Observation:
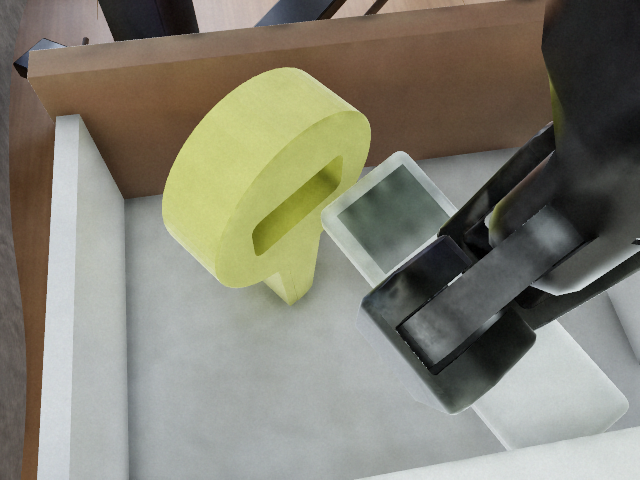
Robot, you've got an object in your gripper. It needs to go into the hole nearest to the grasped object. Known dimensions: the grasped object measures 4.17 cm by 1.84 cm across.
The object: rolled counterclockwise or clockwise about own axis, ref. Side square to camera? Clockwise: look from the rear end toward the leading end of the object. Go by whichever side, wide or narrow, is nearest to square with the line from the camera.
Clockwise
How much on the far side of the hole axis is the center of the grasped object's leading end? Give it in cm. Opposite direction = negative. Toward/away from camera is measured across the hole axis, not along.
1.38
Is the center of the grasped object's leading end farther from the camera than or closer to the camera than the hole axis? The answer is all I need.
Farther
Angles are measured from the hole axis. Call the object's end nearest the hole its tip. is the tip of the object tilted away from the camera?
no
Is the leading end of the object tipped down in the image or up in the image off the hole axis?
Up
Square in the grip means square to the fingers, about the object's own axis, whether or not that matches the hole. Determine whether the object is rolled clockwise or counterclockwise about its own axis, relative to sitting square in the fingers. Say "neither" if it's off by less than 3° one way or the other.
Counterclockwise
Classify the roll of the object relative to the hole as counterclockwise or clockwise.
Counterclockwise
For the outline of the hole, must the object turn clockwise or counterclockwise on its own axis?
Clockwise
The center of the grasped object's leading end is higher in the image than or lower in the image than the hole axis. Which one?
Higher
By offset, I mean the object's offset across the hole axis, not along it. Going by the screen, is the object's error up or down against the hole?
The error is up on the screen.
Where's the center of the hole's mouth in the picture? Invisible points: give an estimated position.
(299, 205)
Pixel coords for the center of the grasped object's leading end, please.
(358, 185)
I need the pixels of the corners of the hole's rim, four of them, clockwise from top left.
(250, 229), (343, 150), (340, 185), (256, 259)
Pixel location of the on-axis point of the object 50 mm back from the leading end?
(444, 284)
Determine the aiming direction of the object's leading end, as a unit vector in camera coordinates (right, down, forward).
[-0.62, -0.76, 0.19]
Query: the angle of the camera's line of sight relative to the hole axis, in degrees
68°
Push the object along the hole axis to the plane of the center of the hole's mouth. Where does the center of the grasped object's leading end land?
(343, 172)
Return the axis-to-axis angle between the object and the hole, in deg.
12°
